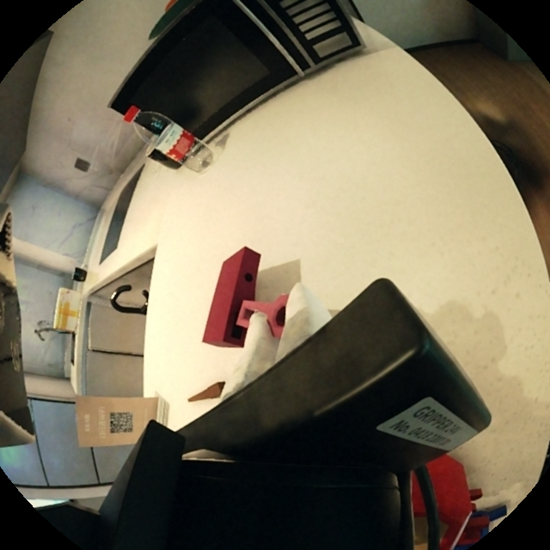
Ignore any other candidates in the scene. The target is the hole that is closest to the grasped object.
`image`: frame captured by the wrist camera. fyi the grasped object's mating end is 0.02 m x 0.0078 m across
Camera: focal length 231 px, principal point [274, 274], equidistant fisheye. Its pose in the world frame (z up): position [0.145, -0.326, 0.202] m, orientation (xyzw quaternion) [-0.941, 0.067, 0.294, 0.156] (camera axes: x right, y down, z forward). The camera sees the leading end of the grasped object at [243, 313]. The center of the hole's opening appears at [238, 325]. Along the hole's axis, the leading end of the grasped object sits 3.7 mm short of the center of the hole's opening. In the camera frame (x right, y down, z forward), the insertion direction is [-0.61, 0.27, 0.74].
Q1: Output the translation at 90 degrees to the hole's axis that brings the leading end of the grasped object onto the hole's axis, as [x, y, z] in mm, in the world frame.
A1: [-0.9, -9.5, 2.6]

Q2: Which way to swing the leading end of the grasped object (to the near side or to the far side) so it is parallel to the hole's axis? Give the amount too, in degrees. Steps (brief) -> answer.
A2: Leading end at [243, 313]
30 mm back along its center line: [265, 317]
If it were straight, that would be at [265, 307]
The difference has a component of 1.7 px to the near side
At about 1.16 px/mm, that's 1.7 / 1.16 = 1.5 mm
Its rear end leans asin(1.5 / 30) = 3° that way, so its leading end points to the far side
Final answer: near side, 3°

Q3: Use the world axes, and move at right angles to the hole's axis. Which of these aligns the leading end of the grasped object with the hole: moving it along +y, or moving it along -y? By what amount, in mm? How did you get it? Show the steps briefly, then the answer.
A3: Move toward the bottom of the picture ≈ 8.4 mm, along [0.07, -0.96, -0.26]
Move to the far side ≈ -5.2 mm, along [0.29, 0.27, -0.92]
y: 8.4 × -0.96 + -5.2 × 0.27 = -9.5 mm
Final answer: -y, 9.5 mm

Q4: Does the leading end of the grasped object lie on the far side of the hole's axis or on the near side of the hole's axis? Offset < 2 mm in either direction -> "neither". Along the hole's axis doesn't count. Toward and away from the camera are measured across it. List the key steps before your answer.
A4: Leading end at [243, 313], hole at [238, 325]
Gap along the axis ≈ 3.7 mm
Pushed straight in, it lands at [241, 314]
Its miss has a component of 5.6 px to the far side
Scale that way ≈ 1.07 px/mm
Offset = 5.6 / 1.07 = 5.2 mm
Final answer: far side

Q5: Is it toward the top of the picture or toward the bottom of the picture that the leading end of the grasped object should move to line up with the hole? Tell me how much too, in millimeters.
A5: down, 8.4 mm

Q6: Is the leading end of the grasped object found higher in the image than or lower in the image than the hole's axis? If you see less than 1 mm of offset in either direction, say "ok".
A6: higher

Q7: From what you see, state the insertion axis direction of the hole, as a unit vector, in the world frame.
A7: [-0.95, 0.01, -0.30]

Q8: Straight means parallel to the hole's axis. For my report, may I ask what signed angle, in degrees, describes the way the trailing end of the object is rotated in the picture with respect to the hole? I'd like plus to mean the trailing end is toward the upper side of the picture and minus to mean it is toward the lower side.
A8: -13°

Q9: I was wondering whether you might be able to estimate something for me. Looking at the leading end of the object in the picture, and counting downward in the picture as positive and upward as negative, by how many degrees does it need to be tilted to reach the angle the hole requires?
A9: +13°

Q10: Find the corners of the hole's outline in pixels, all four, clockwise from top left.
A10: [236, 311], [245, 314], [240, 339], [230, 336]

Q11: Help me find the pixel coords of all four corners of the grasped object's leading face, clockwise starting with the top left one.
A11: [243, 300], [251, 303], [244, 326], [235, 324]

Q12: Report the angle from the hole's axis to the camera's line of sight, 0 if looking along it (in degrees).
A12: 30°

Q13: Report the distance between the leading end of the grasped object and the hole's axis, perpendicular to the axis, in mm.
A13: 9.9 mm
